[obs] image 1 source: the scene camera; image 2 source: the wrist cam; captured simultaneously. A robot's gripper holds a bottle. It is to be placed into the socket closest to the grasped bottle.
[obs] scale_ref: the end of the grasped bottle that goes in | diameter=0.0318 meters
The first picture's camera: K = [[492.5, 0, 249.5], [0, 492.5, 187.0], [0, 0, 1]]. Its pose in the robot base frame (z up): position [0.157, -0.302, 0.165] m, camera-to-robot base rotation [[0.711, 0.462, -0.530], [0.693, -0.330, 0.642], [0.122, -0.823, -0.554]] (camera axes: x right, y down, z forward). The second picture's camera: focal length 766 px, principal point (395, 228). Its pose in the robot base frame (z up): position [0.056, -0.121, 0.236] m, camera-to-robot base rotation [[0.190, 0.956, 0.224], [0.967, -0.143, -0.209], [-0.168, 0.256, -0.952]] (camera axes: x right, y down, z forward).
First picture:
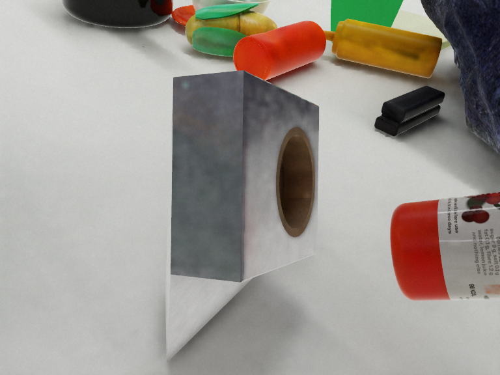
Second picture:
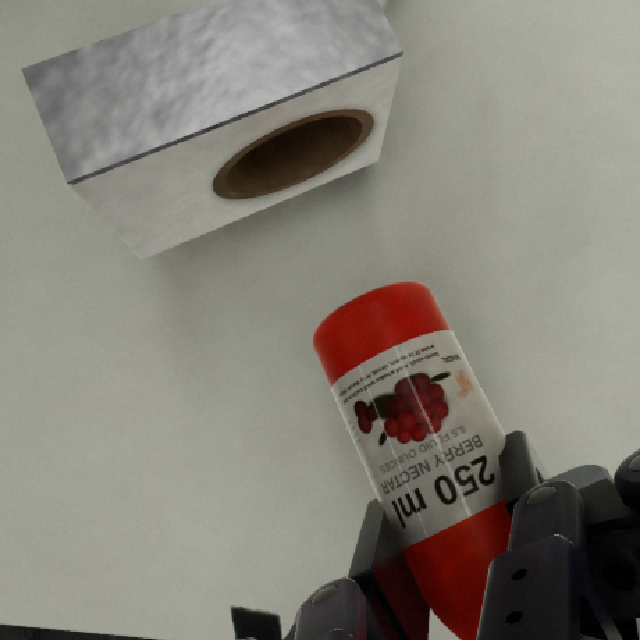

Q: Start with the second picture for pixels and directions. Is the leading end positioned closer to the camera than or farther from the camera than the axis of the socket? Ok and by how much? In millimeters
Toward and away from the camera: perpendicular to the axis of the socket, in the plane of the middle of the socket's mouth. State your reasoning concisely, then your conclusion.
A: The second picture: leading end at (367, 307), socket at (295, 156)
The first picture: leading end at (399, 252), socket at (297, 182)
Let g be the gap along the axis, d the offset away from the second picture's camera, and s the offset to the right in the second picture
s ≈ 0.2 mm
In the second picture it looks 40.6 mm out along the axis: 0.94 g + 0.33 d = 40.6
In the first picture it looks 22.8 mm across the axis (down is positive): 0.99 d - 0.12 s = 22.8
Solving: g = 35.1 mm, d = 23.1 mm
Answer: farther, 23.1 mm
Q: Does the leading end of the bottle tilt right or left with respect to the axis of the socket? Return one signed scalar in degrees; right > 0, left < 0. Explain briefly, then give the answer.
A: Leading end at (367, 307)
50 mm back along its center line: (459, 503)
If it were straight, that would be at (459, 501)
The difference has a component of 0.5 px left
At about 4.41 px/mm, that's 0.5 / 4.41 = 0.1 mm
Its back end leans asin(0.1 / 50) = 0° that way
Answer: 0
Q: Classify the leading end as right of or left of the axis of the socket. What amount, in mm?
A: right, 0.2 mm
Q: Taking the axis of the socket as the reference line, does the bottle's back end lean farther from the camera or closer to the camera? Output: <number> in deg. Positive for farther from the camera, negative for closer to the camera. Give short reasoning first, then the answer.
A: If it were straight, the bottle would be seen about 83° from end-on
It's seen about 75° from end-on
Its back end leans 83 - 75 = 8° closer to the camera, so its leading end points farther from the camera
Answer: -8
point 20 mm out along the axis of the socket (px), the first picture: (353, 182)
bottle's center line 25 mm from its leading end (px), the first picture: (481, 246)
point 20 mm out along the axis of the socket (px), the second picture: (332, 235)
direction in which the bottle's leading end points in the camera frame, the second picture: [-0.42, -0.84, 0.34]
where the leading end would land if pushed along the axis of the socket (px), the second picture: (308, 183)
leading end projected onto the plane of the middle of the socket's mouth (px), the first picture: (299, 244)
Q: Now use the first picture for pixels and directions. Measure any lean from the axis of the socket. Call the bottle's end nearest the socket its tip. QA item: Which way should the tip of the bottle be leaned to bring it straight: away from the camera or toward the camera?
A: The tip should be leaned 2° toward the camera.
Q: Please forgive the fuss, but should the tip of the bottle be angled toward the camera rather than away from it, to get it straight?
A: Yes
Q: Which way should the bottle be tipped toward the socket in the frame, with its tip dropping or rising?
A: rising
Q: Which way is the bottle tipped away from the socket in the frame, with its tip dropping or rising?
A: dropping
